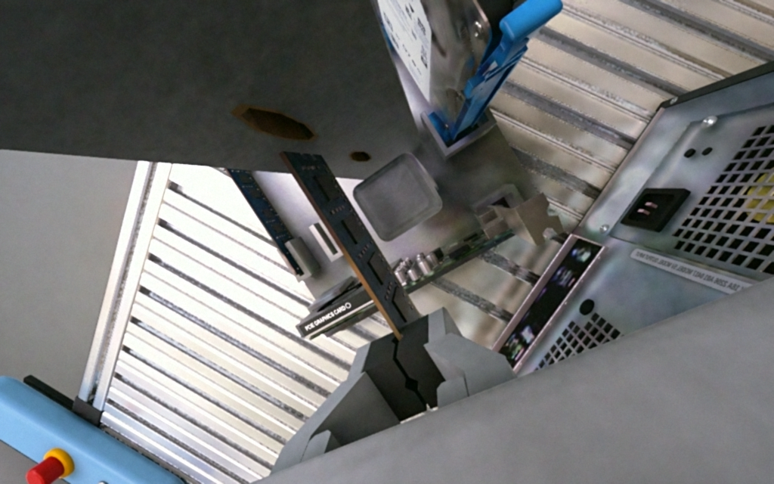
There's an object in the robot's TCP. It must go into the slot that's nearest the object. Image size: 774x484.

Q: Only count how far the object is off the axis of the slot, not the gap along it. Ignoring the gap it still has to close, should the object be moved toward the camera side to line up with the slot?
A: Yes

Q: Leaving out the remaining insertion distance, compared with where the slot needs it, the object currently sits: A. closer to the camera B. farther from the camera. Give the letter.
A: B

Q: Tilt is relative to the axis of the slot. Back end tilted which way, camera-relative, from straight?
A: Away from the camera.
